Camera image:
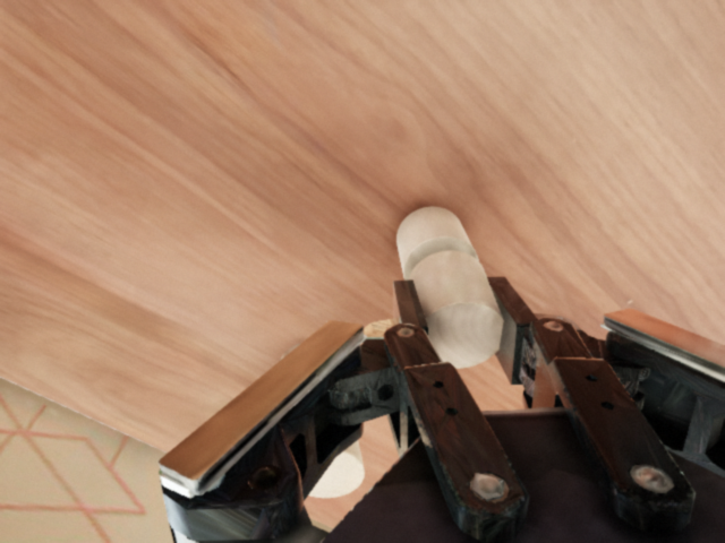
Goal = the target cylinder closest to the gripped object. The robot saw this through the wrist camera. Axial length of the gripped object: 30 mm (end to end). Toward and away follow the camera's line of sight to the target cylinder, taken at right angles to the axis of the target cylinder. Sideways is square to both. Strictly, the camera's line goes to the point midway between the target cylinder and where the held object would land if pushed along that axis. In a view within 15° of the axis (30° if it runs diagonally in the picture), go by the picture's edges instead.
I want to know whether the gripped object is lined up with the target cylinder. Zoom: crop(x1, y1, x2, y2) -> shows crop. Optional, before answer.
crop(340, 190, 530, 380)
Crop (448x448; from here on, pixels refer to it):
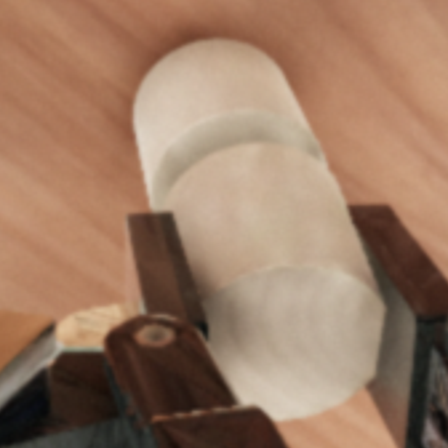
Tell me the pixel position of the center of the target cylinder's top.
(239, 191)
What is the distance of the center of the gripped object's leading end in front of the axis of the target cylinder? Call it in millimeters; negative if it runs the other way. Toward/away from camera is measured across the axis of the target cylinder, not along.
-2.6
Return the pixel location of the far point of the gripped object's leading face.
(274, 283)
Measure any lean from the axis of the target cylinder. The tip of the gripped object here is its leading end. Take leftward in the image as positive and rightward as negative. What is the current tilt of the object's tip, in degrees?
-2°
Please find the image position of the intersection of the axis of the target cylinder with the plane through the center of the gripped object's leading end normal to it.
(244, 205)
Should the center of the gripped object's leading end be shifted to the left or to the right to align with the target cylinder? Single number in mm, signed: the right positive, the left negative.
-0.3
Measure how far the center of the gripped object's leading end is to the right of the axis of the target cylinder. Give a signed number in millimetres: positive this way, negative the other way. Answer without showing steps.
0.3
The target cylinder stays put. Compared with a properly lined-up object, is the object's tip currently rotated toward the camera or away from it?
The tip is rotated 3° toward the camera.
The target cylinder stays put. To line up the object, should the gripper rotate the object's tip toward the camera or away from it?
Rotate the tip 3° away from the camera.
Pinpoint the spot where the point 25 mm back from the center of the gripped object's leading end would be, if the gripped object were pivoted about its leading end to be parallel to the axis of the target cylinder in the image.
(284, 313)
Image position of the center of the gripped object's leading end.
(250, 217)
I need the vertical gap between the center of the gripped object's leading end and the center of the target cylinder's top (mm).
4.3 mm
